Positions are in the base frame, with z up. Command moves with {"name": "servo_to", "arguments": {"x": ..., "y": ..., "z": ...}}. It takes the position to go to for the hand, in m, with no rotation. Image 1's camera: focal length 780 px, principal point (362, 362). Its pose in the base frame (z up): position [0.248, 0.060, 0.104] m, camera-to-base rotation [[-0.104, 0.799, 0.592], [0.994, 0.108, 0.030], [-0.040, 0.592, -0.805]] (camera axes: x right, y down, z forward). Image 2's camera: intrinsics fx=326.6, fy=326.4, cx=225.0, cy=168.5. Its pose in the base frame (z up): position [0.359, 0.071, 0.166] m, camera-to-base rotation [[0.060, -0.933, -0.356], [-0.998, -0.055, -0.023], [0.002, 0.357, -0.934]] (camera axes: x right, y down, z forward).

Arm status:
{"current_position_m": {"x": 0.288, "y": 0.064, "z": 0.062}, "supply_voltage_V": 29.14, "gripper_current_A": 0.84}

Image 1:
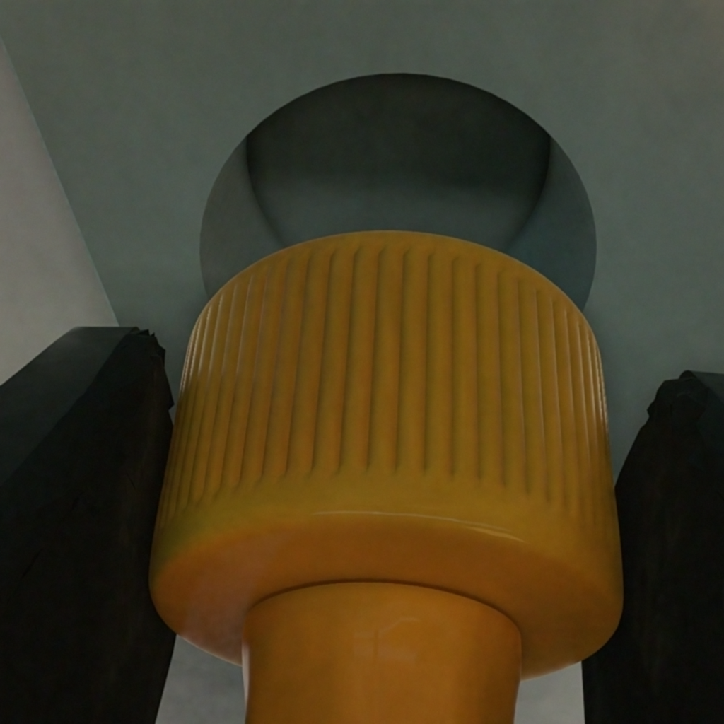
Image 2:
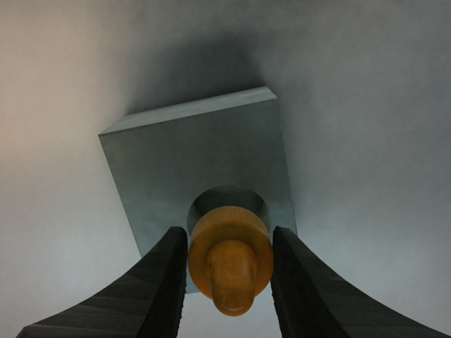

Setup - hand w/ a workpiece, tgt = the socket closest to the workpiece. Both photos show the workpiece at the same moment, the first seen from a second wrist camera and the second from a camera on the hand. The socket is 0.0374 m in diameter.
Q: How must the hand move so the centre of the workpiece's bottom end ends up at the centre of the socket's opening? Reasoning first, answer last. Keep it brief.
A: Now at {"x": 0.288, "y": 0.064, "z": 0.062}
Move by {"x": 0.000, "y": 0.000, "z": -0.016}
x: 0.288 + 0.000 = 0.288
y: 0.064 + 0.000 = 0.064
z: 0.062 - 0.016 = 0.046
Answer: {"name": "servo_to", "arguments": {"x": 0.288, "y": 0.064, "z": 0.046}}

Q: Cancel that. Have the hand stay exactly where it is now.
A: {"name": "servo_to", "arguments": {"x": 0.288, "y": 0.064, "z": 0.062}}
